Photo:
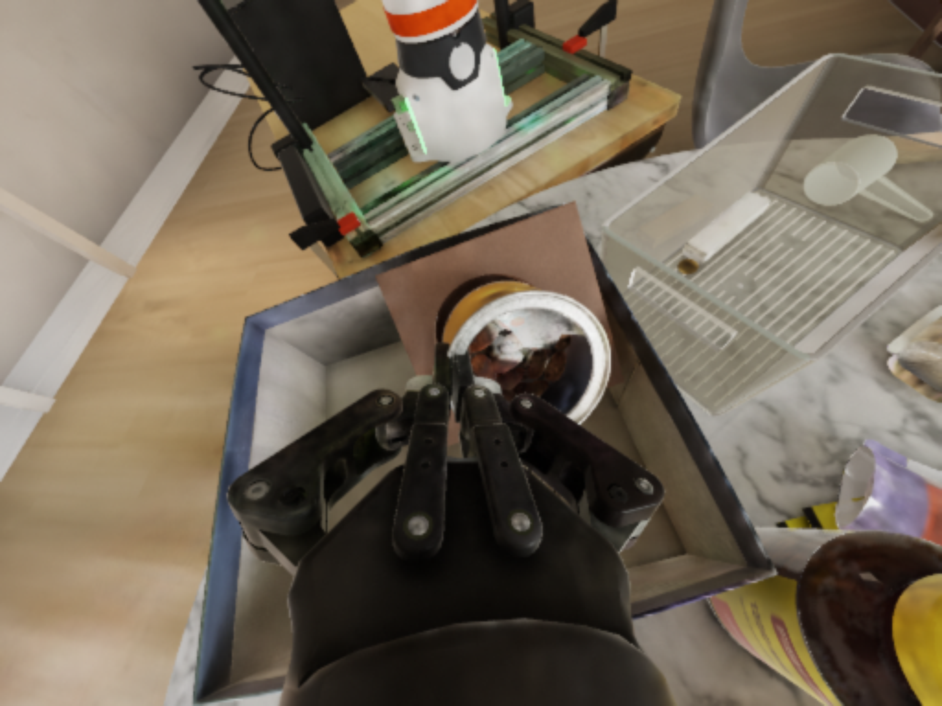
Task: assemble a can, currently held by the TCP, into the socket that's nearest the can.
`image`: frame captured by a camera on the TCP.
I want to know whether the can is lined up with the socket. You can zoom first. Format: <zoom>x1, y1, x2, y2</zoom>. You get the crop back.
<zoom>400, 230, 650, 480</zoom>
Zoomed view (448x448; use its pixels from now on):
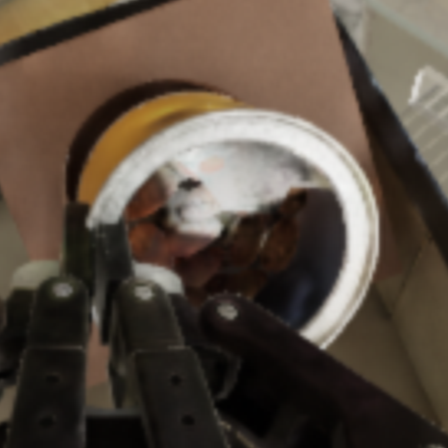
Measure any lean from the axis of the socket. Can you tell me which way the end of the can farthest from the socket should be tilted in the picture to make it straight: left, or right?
Left
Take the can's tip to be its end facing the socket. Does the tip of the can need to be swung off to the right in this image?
Yes.
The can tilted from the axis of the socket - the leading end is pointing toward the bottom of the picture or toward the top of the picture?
up
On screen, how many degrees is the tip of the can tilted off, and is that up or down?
6°, up
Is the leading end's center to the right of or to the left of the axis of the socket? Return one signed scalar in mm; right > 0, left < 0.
+5
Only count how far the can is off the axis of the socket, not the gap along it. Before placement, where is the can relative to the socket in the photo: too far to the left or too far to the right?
It's too far to the right.
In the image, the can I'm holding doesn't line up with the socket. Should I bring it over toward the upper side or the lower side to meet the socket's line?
upper
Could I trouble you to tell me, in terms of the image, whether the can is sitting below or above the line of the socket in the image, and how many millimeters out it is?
Below, 4 mm
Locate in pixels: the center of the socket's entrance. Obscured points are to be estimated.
x=172, y=190
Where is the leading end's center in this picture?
x=188, y=203
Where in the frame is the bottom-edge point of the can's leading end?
x=183, y=304
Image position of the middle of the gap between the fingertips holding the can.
x=90, y=230
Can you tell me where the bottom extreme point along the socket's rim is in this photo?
x=171, y=296
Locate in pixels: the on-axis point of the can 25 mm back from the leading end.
x=205, y=223
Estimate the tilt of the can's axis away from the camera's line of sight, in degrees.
22 deg
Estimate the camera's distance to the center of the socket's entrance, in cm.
23.3 cm
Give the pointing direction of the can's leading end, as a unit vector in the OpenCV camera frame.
[-0.14, -0.31, 0.94]
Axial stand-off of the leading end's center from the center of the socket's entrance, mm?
Can't tell exactly from nearly end-on: about 0 to 14 mm. A side view would settle it.
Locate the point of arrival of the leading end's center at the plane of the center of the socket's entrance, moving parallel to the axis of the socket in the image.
x=185, y=200
